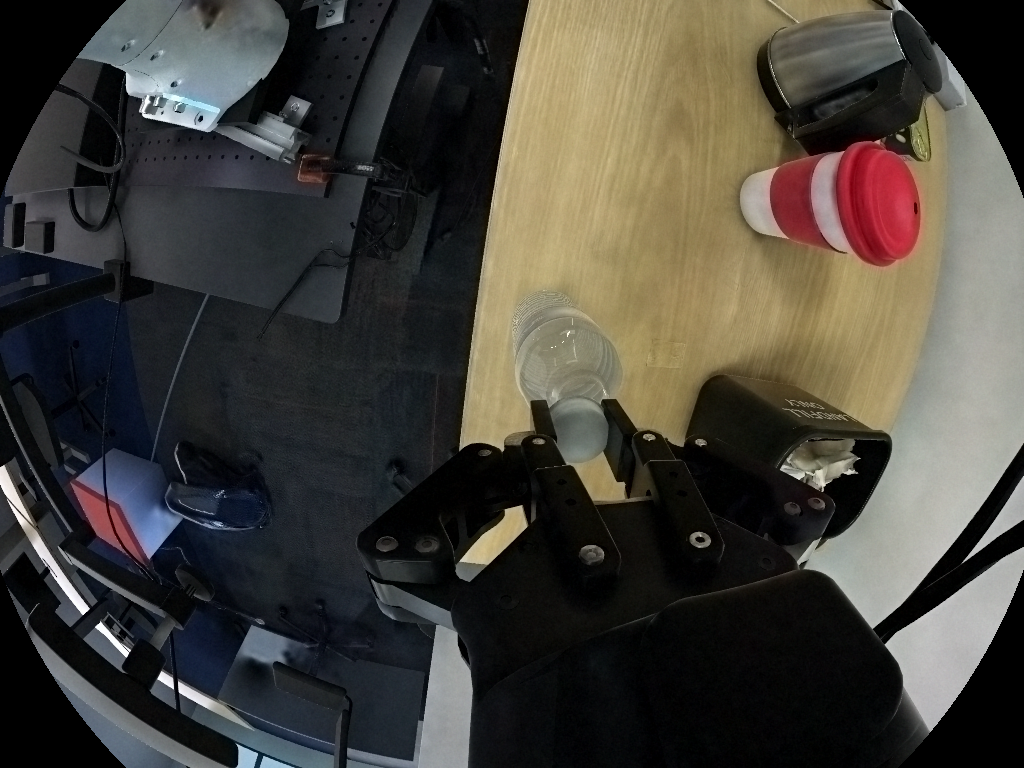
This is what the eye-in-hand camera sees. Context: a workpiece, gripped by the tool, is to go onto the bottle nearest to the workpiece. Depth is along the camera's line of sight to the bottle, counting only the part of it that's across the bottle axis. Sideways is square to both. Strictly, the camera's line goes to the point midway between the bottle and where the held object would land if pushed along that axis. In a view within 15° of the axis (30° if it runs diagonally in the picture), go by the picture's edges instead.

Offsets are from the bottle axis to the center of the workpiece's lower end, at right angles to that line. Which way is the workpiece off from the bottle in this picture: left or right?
left

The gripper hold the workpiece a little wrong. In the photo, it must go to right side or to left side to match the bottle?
Right side
